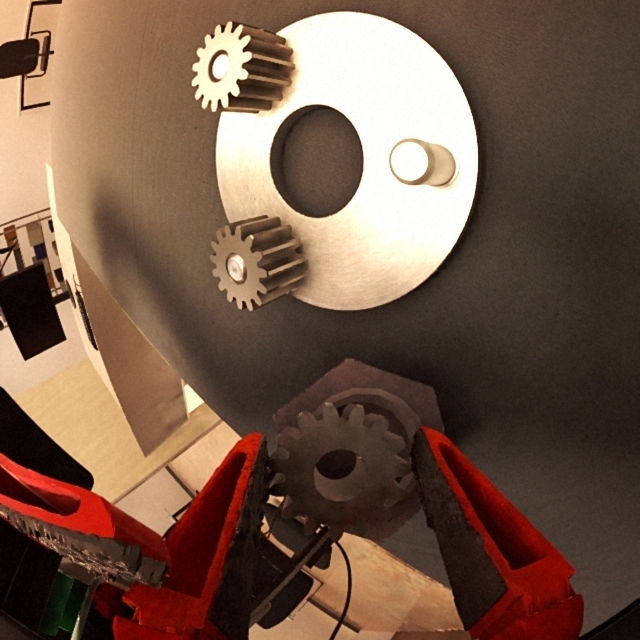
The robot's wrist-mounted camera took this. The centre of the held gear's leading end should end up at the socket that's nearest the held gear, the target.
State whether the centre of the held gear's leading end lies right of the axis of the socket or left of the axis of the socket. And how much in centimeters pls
left, 1.15 cm
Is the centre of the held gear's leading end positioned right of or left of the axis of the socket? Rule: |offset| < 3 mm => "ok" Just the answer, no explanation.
left
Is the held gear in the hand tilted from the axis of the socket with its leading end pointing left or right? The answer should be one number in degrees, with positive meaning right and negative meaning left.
-1.0
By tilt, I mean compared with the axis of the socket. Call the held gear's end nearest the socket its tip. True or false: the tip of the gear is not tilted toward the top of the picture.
False
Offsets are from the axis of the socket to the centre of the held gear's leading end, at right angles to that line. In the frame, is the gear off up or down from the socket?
down
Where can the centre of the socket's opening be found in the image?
(365, 448)
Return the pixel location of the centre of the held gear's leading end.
(335, 459)
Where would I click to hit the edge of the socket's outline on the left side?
(306, 449)
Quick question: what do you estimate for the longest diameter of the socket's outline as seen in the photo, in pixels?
114 px
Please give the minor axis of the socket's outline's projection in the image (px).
110 px
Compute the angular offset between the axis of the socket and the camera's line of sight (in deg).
8.2°
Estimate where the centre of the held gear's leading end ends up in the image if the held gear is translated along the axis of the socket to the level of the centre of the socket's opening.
(335, 460)
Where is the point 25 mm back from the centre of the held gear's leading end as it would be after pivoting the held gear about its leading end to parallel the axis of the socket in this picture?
(338, 456)
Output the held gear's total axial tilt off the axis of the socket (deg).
12.7°
